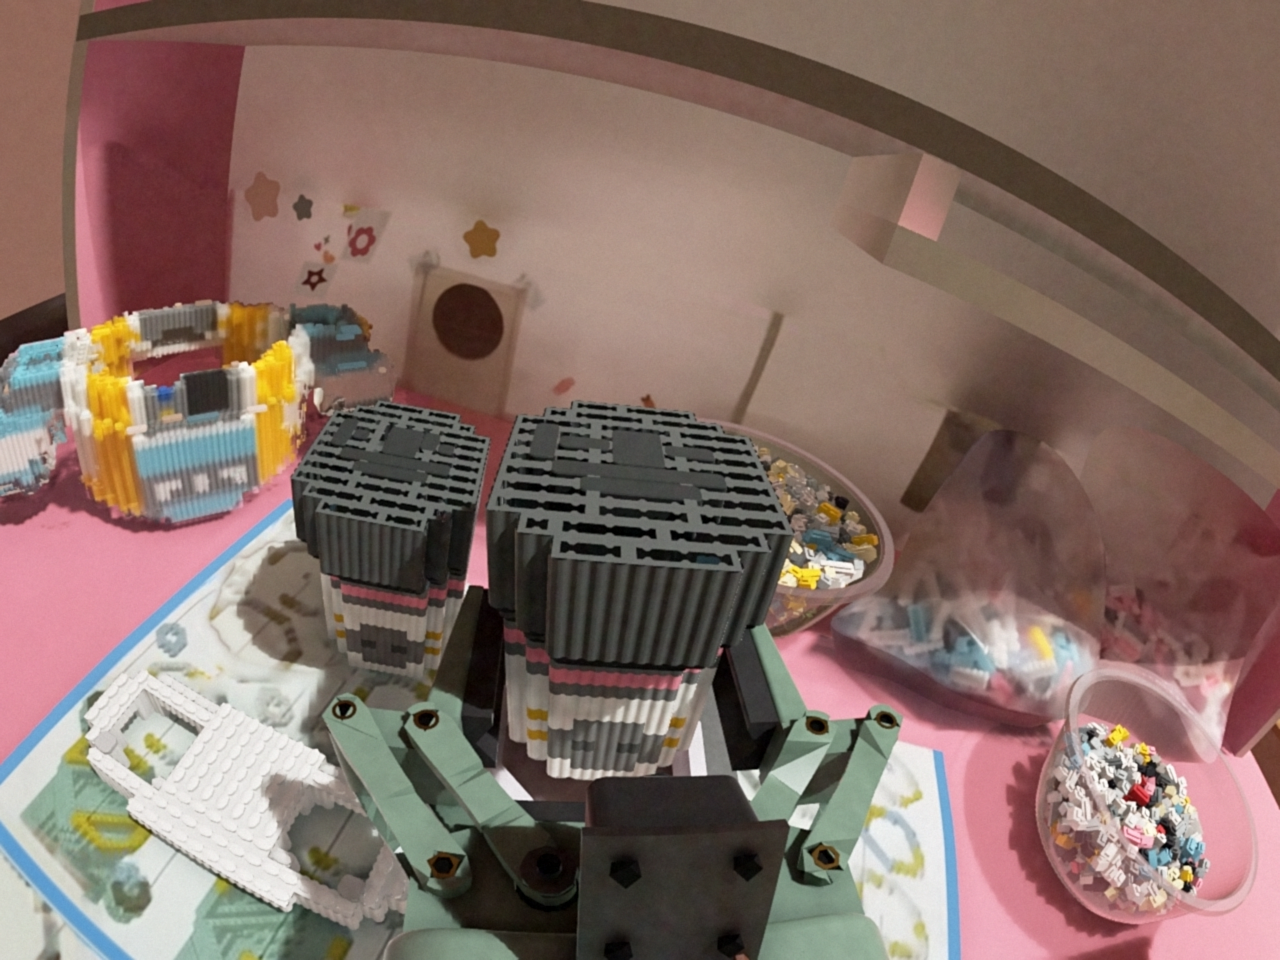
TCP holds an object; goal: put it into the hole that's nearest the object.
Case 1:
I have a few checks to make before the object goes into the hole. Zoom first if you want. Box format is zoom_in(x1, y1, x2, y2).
zoom_in(310, 250, 920, 860)
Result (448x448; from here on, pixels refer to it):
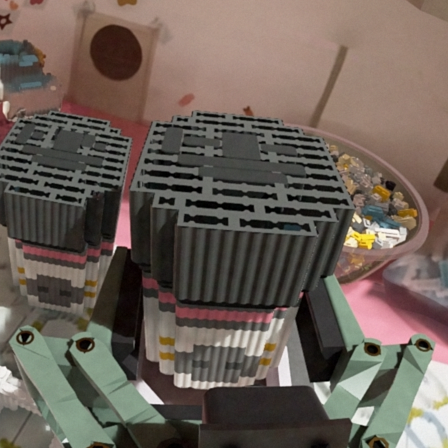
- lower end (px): (212, 345)
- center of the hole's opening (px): (212, 363)
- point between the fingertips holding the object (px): (219, 262)
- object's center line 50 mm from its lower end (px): (223, 266)
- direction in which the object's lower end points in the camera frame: [-0.13, 0.88, 0.47]
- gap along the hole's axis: 6.6 mm
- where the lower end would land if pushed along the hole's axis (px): (209, 353)
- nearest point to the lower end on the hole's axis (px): (215, 356)

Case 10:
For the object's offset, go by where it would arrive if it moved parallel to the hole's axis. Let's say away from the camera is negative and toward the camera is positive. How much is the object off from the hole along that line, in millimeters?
-5.2 mm

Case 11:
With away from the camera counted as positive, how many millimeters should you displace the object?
-5.2 mm

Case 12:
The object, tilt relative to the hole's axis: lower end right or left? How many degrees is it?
right, 9°

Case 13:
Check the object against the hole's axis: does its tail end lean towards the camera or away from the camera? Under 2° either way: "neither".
neither
